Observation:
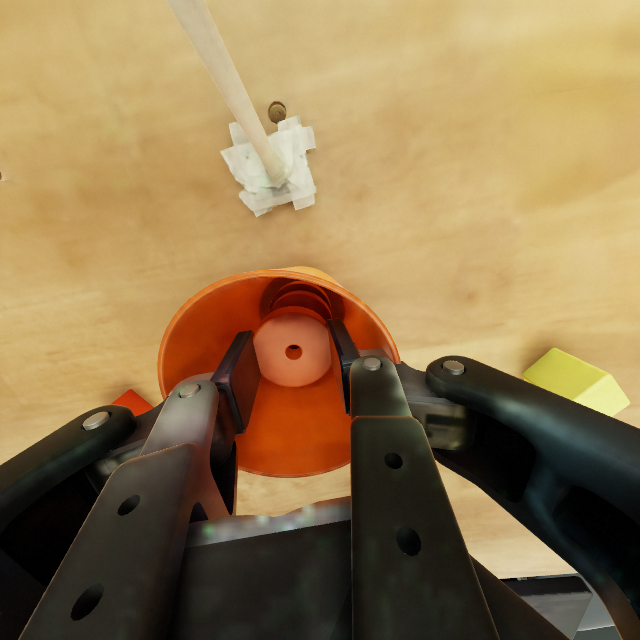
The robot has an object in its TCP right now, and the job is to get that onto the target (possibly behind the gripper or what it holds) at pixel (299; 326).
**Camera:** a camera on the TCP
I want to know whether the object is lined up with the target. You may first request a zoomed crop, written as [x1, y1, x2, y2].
[230, 280, 360, 410]
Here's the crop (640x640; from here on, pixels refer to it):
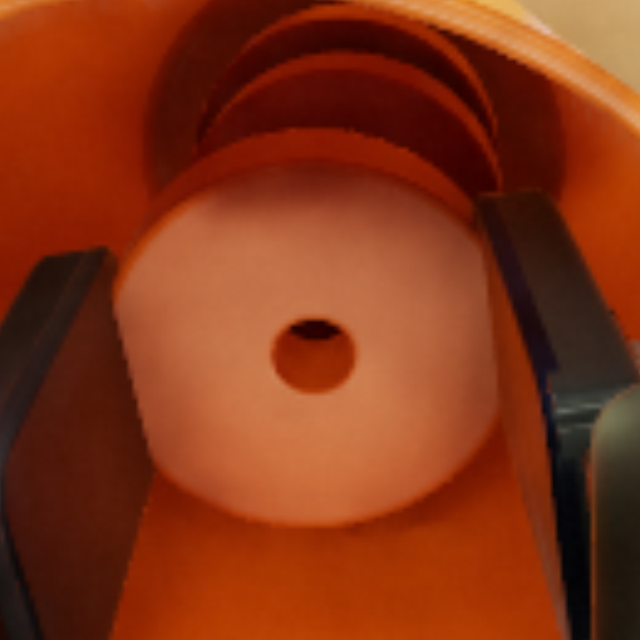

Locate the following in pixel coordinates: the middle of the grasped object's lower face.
[315, 307]

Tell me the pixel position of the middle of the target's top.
[342, 229]

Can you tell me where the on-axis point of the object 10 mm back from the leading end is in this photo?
[313, 358]

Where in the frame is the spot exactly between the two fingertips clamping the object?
[313, 318]

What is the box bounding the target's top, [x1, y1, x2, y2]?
[178, 70, 505, 371]

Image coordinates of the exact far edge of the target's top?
[306, 370]

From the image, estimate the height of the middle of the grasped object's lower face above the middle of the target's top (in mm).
20

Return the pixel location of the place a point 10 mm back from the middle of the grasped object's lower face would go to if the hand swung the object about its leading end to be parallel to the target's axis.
[302, 356]

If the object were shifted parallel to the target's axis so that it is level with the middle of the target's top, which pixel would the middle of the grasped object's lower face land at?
[336, 229]

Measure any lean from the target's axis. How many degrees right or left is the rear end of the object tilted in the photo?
5.7° right.

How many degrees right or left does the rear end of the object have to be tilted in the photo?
5.7° left.

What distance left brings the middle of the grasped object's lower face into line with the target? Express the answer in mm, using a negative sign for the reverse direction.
-1
